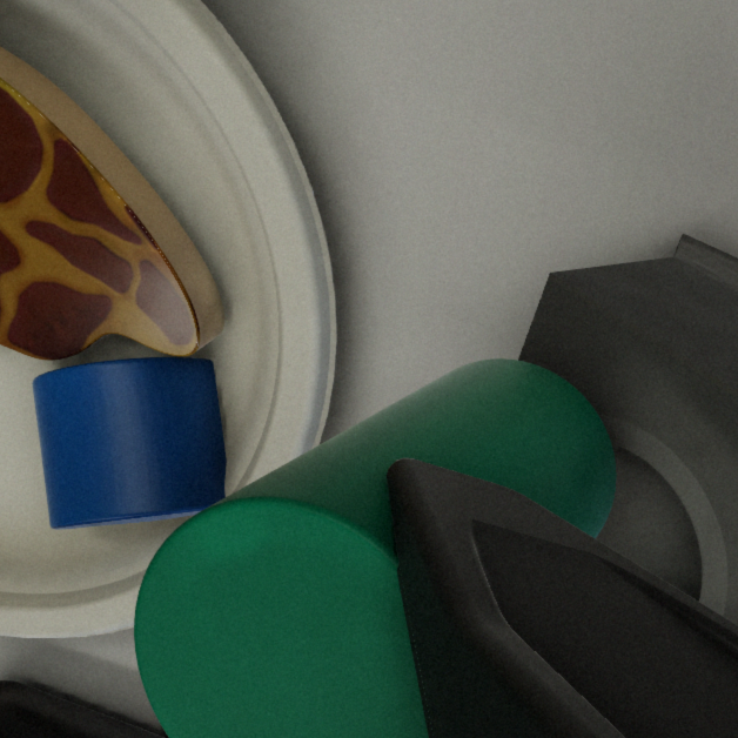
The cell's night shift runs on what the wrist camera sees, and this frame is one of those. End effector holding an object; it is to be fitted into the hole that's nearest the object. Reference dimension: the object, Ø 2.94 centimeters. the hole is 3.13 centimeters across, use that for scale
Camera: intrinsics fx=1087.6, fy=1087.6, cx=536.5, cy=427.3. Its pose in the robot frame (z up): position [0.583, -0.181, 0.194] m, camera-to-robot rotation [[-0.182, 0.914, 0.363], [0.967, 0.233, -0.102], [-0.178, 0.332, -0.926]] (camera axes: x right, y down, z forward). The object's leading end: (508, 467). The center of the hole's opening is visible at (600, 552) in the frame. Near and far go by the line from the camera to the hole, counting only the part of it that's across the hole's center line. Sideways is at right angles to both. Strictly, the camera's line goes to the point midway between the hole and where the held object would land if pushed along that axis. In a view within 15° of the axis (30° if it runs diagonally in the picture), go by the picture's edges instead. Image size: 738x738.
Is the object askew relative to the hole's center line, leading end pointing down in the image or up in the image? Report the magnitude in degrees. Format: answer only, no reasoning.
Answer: 11° up
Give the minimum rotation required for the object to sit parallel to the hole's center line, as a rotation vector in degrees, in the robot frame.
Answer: [21, 3, 2]
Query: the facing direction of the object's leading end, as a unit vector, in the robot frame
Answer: [0.06, 0.12, -0.99]
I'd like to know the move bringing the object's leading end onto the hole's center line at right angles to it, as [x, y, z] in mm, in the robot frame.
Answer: [10.5, 9.9, 5.2]
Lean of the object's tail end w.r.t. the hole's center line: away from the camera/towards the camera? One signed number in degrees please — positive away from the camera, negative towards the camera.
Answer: -18
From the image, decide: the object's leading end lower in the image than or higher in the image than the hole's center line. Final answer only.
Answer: higher
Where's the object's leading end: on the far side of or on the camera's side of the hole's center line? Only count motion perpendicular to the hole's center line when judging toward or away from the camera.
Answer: far side
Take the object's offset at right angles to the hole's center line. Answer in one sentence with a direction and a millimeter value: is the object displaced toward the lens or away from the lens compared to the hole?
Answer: It is displaced 1.3 mm away from the lens.
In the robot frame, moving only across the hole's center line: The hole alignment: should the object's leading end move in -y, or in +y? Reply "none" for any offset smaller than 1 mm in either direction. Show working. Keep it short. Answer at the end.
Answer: Move down in the image ≈ 15.3 mm, along [0.74, 0.59, 0.31]
Move away from the camera ≈ -1.3 mm, along [0.67, -0.66, -0.35]
y: 15.3 × 0.59 + -1.3 × -0.66 = 9.9 mm
So: +y
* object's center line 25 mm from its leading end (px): (438, 531)
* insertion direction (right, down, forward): [0.61, -0.19, 0.77]
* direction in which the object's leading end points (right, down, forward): [0.28, -0.25, 0.93]
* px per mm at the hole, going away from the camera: 5.7
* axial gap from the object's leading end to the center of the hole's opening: 9.6 mm
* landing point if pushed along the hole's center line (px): (551, 452)
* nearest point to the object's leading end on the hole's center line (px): (559, 573)
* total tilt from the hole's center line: 21°
